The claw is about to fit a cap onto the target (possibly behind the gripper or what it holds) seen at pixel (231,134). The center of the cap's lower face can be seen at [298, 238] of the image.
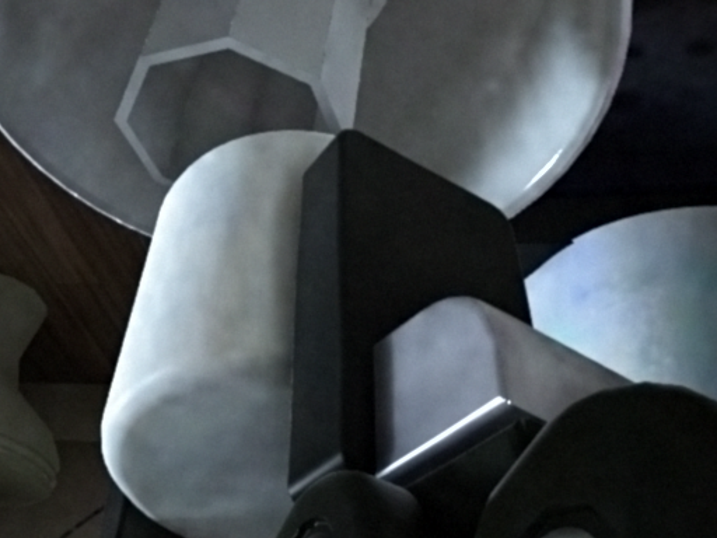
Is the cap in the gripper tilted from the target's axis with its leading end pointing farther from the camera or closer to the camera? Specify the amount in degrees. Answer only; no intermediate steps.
9.4° farther
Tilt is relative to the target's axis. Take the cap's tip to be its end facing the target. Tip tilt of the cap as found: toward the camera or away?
As found, the tip is tilted 9.4° away from the camera.
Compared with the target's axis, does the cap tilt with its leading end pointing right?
No
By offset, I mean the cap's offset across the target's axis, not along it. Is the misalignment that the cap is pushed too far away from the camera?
Yes
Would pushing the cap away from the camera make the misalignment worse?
Yes
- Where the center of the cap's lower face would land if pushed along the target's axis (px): [306, 194]
